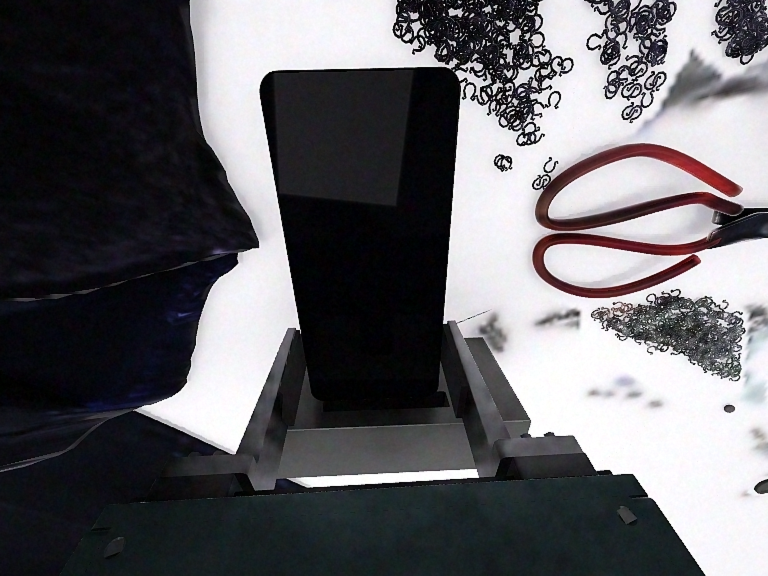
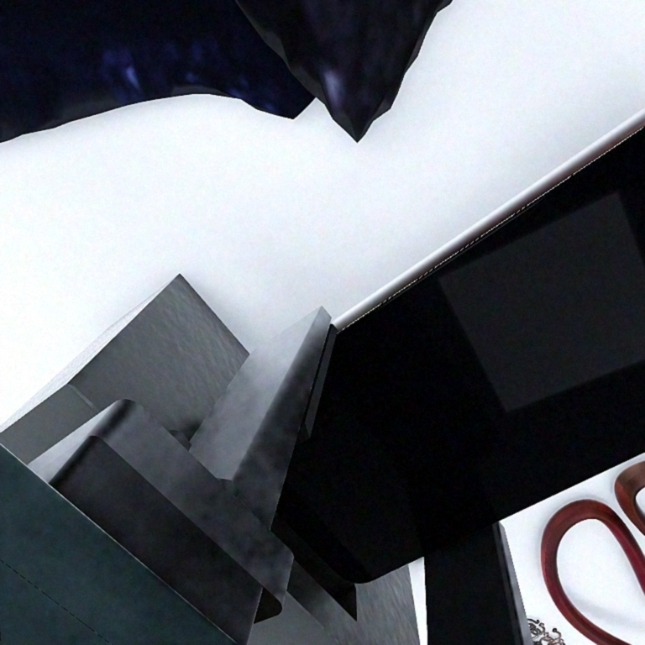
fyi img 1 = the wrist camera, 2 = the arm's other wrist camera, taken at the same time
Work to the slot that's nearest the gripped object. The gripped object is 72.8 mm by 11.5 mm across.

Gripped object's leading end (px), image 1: (375, 392)
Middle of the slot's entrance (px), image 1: (384, 401)
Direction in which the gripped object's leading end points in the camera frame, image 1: [0.02, 0.89, 0.46]
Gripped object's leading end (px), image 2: (280, 502)
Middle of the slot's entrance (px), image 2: (285, 530)
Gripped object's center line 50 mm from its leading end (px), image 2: (421, 422)
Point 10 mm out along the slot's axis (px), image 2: (312, 516)
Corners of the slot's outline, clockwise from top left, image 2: (208, 431), (356, 586), (357, 622), (195, 460)
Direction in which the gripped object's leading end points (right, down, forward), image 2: [-0.79, 0.54, 0.30]
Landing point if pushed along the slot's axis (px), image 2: (276, 504)
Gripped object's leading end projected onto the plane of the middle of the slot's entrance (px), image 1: (375, 394)
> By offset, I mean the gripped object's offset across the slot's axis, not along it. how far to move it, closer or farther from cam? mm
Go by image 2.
closer, 1.5 mm
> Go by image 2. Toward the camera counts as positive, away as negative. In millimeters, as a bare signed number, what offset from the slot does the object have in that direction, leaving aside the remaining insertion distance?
-1.5
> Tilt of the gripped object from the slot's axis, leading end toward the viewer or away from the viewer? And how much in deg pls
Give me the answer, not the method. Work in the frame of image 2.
Away, 3 degrees
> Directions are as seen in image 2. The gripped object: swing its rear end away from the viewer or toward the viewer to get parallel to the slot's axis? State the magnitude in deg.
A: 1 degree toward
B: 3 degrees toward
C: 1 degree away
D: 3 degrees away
D
